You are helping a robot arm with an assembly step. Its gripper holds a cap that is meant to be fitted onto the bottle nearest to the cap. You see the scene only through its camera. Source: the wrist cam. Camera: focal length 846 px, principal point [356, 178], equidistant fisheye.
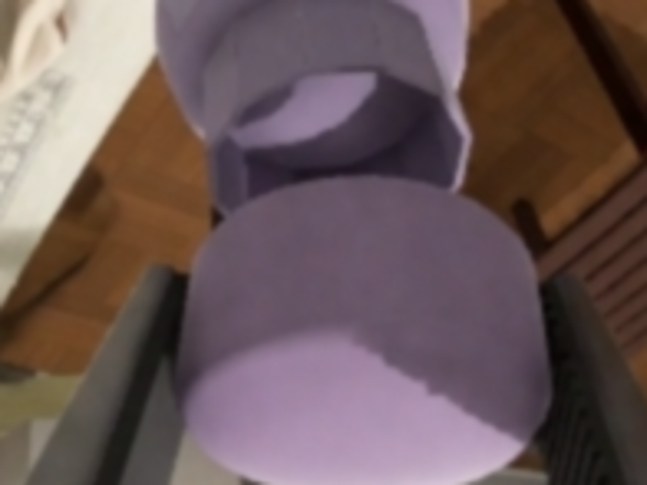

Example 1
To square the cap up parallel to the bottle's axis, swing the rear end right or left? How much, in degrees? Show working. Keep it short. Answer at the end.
Leading end at [363, 288]
20 mm back along its center line: [362, 397]
If it were straight, that would be at [383, 395]
The difference has a component of 21.0 px left
At about 6.7 px/mm, that's 21.0 / 6.7 = 3.1 mm
Its rear end leans asin(3.1 / 20) = 9° that way, so its leading end points right
Final answer: right, 9°

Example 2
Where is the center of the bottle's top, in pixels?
[339, 169]

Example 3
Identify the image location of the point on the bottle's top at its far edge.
[355, 251]

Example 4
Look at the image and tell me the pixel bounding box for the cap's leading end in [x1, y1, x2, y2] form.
[193, 171, 532, 373]

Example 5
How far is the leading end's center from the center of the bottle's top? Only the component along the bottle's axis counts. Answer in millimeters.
27.0 mm

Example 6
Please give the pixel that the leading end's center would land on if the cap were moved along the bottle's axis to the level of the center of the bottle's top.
[340, 170]
